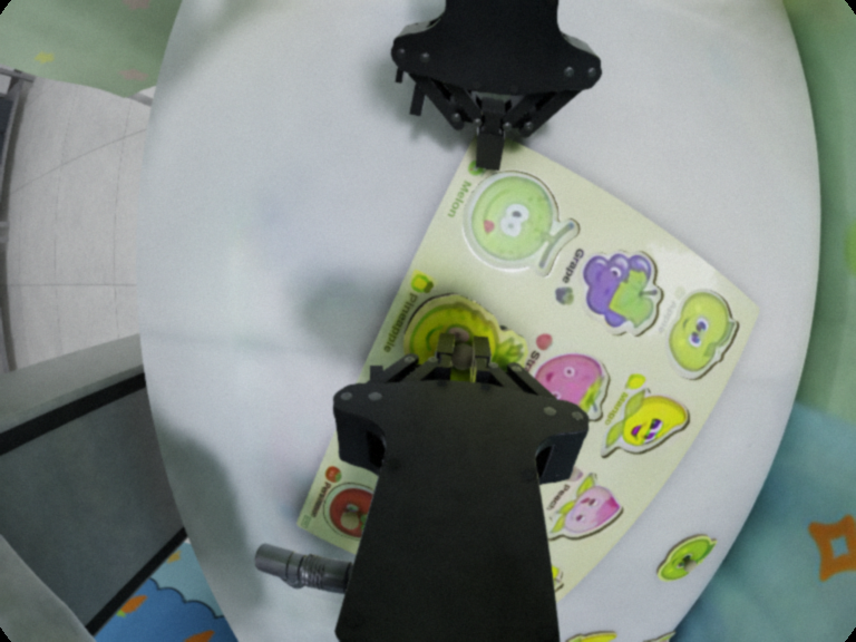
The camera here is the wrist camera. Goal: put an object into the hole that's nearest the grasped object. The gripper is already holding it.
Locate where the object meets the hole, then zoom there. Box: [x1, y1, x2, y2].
[350, 280, 560, 490]
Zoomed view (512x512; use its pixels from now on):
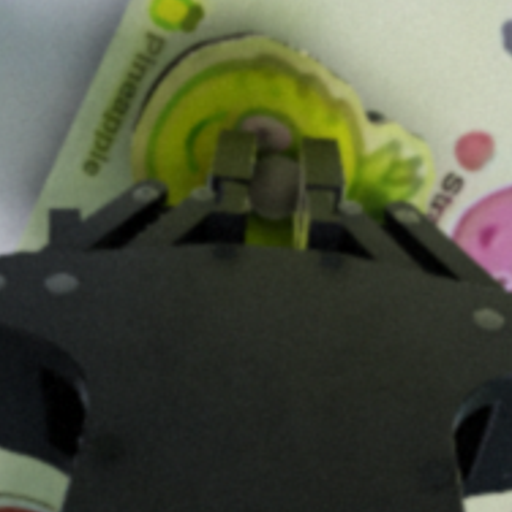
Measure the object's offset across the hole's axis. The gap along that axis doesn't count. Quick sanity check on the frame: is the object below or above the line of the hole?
Above
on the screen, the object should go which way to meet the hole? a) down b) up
a
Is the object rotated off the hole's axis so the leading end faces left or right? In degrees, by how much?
0 degrees
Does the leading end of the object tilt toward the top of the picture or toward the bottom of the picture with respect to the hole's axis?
up
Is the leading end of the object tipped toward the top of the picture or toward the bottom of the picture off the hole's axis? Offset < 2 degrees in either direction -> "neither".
up
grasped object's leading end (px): [282, 170]
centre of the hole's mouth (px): [271, 162]
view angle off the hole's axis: 13 degrees
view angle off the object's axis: 18 degrees
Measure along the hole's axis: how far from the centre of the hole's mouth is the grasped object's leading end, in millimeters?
Unclear when looking along the axis: roughly 5 to 26 mm. A side view would settle it.
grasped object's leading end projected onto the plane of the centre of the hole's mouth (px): [282, 156]
